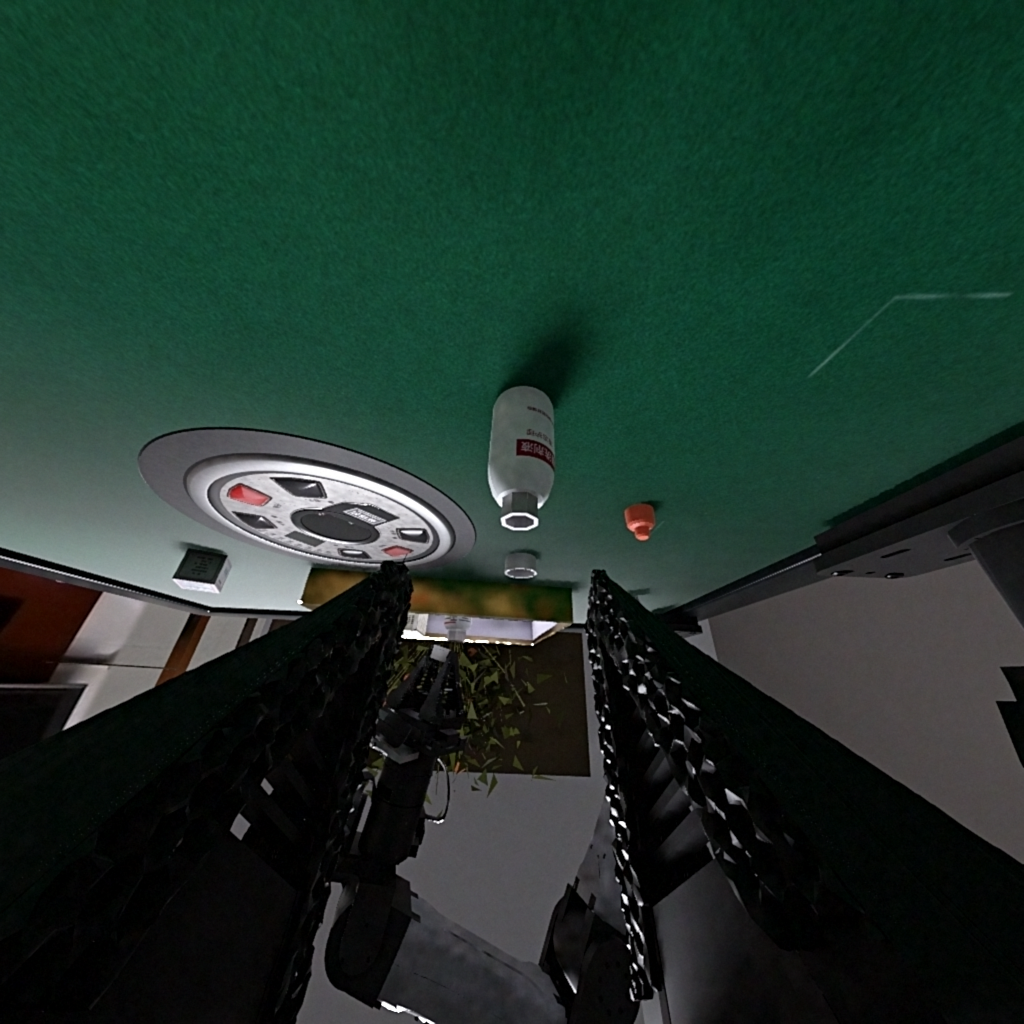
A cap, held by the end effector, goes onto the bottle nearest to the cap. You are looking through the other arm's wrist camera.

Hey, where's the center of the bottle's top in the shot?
(455, 641)
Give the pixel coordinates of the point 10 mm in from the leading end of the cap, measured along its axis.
(442, 656)
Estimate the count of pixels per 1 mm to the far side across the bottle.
0.1
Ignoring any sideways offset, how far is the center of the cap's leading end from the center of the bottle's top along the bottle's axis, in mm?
9 mm
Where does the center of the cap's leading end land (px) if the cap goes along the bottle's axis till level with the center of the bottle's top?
(446, 641)
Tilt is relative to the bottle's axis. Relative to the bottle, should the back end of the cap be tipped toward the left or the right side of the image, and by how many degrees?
Toward the right side, 14.1 degrees
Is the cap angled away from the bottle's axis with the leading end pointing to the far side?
no
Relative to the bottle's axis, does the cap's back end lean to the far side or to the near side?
far side
